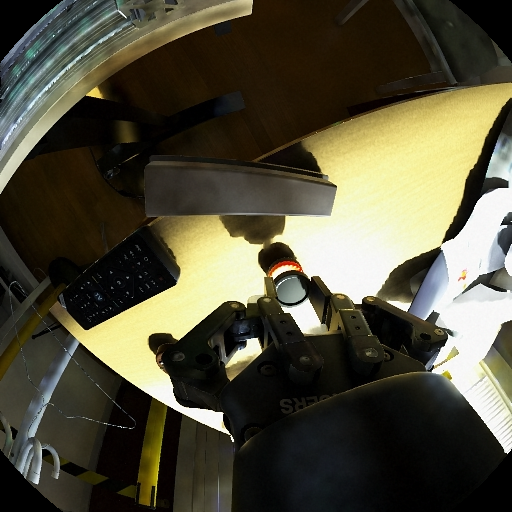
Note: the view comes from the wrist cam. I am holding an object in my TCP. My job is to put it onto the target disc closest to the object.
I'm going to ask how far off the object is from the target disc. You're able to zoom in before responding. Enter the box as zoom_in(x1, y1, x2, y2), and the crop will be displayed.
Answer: zoom_in(240, 230, 340, 330)
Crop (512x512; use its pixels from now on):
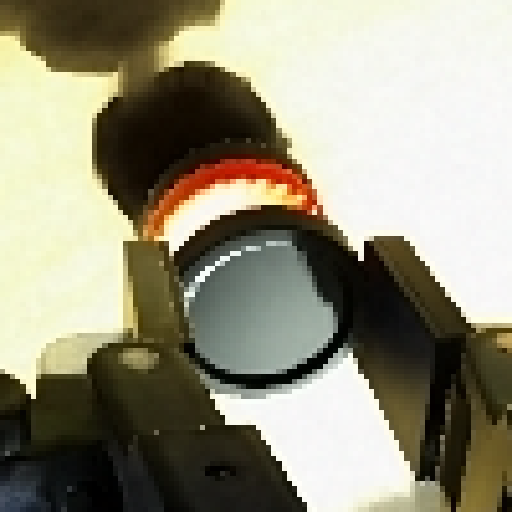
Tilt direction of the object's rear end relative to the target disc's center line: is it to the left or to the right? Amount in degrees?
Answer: 1 degree left
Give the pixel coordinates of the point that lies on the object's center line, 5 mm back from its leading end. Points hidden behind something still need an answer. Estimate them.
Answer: (266, 312)
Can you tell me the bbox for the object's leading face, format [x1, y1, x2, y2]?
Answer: [156, 203, 361, 374]
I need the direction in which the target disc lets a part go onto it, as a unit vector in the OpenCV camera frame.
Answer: [-0.06, -0.48, 0.88]
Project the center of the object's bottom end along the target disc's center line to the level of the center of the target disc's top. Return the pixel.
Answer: (240, 228)
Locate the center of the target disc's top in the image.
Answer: (240, 257)
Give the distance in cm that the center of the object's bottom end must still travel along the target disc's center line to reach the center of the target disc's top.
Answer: 1.82 cm
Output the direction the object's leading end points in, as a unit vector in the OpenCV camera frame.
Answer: [-0.03, -0.46, 0.89]
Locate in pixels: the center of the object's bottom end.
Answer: (260, 293)
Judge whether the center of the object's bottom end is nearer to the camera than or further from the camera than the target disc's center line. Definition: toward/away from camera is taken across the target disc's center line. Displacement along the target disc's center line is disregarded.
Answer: nearer
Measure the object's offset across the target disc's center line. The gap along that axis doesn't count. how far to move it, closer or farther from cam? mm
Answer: farther, 5.8 mm
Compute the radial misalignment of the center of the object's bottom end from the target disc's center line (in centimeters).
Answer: 0.60
